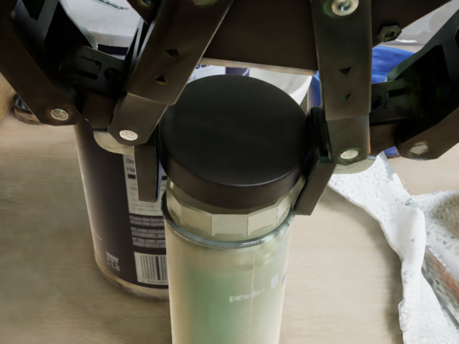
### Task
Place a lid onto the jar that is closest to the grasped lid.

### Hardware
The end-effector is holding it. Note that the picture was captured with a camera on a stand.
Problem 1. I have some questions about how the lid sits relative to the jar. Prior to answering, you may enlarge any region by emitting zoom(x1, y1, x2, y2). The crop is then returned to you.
zoom(120, 60, 330, 270)
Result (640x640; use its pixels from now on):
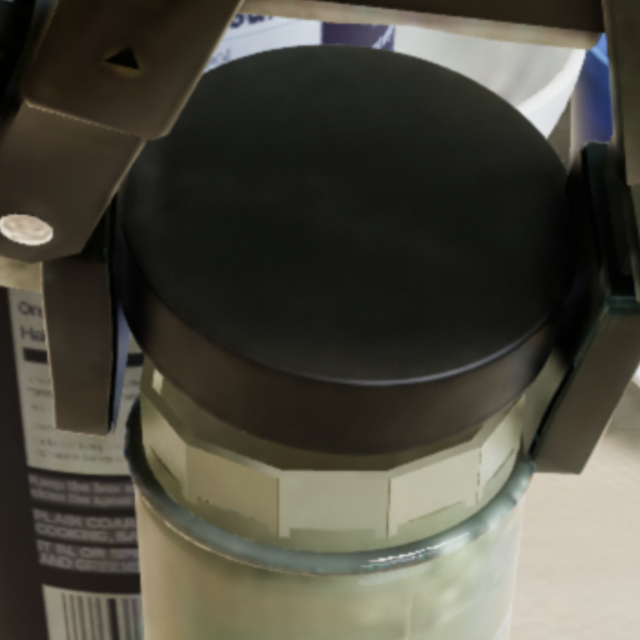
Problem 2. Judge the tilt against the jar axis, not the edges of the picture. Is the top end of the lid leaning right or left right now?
Right
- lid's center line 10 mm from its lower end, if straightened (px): [343, 192]
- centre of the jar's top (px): [330, 360]
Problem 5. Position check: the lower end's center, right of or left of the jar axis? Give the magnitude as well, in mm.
right, 1 mm
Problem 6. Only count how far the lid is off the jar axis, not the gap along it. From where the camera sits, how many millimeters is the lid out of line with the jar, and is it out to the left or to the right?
1 mm, to the right
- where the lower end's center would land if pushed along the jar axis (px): [339, 347]
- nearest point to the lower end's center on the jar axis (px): [332, 283]
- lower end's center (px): [341, 271]
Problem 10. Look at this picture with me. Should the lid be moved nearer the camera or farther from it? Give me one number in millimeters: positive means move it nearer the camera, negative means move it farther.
+3 mm
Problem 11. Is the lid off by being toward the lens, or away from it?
Away from the lens, 3 mm.
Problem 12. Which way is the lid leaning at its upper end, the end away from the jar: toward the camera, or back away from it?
Toward the camera
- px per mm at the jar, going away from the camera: 5.0
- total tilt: 18°
